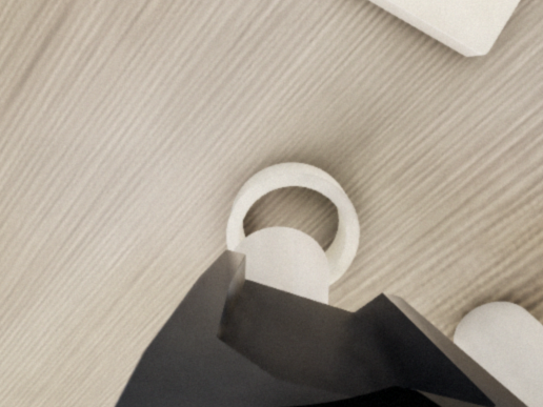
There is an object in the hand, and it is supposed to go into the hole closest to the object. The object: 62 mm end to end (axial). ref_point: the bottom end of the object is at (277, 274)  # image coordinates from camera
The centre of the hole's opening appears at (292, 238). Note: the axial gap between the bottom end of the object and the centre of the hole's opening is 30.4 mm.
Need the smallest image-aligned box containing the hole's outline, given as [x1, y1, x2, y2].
[240, 186, 345, 286]
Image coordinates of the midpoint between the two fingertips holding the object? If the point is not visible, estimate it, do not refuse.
(263, 383)
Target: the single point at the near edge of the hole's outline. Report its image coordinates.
(288, 186)
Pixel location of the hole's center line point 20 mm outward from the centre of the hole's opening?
(296, 265)
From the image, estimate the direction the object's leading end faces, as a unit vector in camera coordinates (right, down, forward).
[0.00, -0.39, 0.92]
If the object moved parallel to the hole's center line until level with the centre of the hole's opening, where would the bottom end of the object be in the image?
(276, 231)
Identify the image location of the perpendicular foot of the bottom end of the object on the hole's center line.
(299, 283)
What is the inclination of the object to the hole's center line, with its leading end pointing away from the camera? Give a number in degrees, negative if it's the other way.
0
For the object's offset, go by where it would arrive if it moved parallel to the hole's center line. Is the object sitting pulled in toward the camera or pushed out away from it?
Pulled in toward the camera, 3.0 mm.
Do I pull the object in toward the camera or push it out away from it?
Push it out away from the camera, 3.0 mm.
